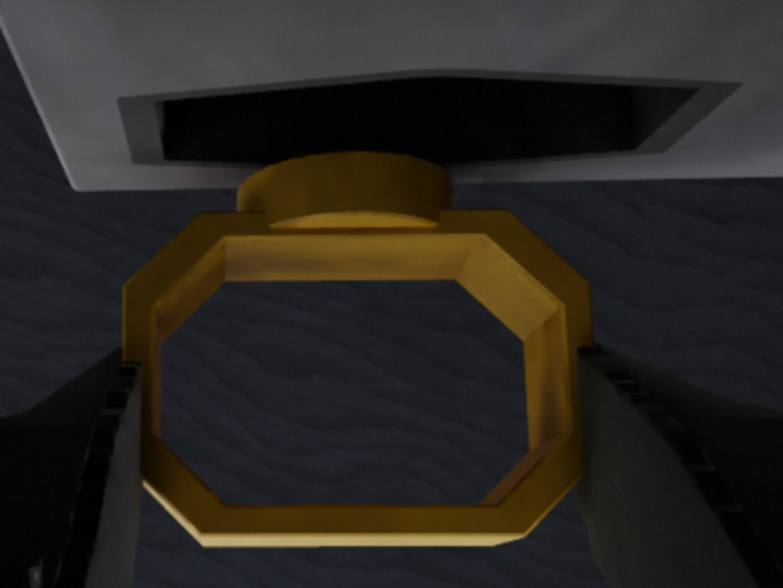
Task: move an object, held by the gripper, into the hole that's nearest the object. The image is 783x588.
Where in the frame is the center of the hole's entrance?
[410, 127]
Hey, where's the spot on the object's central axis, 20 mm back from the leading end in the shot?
[349, 365]
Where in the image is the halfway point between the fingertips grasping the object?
[345, 363]
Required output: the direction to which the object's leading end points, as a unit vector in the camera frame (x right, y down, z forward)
[0.00, -0.98, 0.20]
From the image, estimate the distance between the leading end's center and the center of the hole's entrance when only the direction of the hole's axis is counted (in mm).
3
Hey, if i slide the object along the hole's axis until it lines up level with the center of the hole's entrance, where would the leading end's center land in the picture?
[343, 162]
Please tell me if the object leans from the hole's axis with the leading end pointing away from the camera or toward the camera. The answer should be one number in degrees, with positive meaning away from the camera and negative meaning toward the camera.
4.2
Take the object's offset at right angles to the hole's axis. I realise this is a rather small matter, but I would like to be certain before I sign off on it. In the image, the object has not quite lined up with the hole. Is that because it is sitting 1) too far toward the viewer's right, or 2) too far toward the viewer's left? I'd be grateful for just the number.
2
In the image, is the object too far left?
Yes
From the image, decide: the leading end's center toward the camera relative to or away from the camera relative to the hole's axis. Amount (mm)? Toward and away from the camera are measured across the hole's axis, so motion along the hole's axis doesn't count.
11 mm away
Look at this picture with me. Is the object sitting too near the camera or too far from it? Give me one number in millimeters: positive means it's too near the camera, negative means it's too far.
-11 mm
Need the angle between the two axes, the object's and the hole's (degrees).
4.2
